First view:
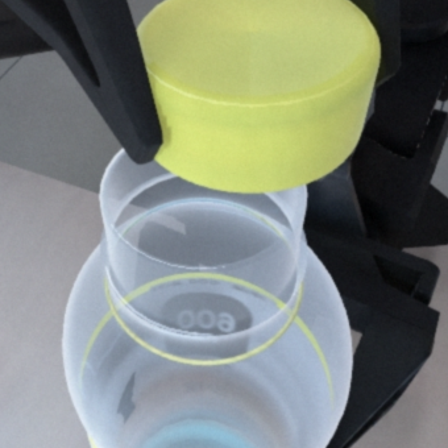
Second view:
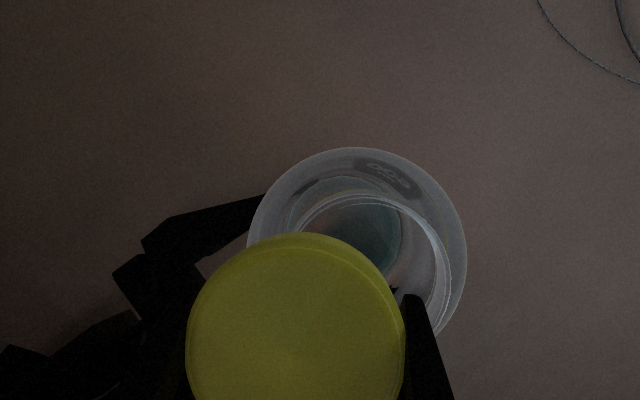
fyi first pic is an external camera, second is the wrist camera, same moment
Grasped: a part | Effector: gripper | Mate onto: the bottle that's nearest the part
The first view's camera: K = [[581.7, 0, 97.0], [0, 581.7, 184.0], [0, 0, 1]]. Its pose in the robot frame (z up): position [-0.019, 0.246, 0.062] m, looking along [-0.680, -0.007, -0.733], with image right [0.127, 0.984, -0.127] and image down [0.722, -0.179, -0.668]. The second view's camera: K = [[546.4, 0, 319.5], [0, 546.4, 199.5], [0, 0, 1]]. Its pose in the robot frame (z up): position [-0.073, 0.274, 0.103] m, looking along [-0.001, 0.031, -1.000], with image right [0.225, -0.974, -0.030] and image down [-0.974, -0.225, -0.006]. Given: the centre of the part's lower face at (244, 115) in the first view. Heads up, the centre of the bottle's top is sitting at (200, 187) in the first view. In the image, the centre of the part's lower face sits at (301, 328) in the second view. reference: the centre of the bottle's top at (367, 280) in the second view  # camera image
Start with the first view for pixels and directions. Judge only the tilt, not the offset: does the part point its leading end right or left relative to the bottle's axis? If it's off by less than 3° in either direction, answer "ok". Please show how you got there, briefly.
Leading end at (244, 115)
10 mm back along its center line: (247, 72)
If it were straight, that would be at (247, 73)
The difference has a component of 0.2 px left
At about 5.75 px/mm, that's 0.2 / 5.75 = 0.0 mm
Its rear end leans asin(0.0 / 10) = 0° that way
Answer: ok

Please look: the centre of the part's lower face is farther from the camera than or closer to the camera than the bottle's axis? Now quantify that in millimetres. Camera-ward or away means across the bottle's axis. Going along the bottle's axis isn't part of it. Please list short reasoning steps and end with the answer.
Leading end at (244, 115), bottle at (200, 187)
Gap along the axis ≈ 3.6 mm
Pushed straight on, it lands at (243, 129)
Its miss has a component of 59.2 px farther from the camera
Scale that way ≈ 3.78 px/mm
Offset = 59.2 / 3.78 = 15.7 mm
Answer: Farther, 15.7 mm

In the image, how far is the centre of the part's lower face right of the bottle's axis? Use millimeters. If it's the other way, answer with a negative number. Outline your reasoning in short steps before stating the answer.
Leading end at (244, 115), bottle at (200, 187)
Gap along the axis ≈ 3.6 mm
Pushed straight on, it lands at (243, 129)
Its miss has a component of 40.3 px right
Scale that way ≈ 5.42 px/mm
Offset = 40.3 / 5.42 = 7.4 mm
Answer: 7.4
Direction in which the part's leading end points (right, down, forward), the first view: [0.12, 0.69, 0.71]
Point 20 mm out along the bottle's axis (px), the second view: (373, 296)
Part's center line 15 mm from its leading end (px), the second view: (295, 349)
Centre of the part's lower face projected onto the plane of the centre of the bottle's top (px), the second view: (302, 324)
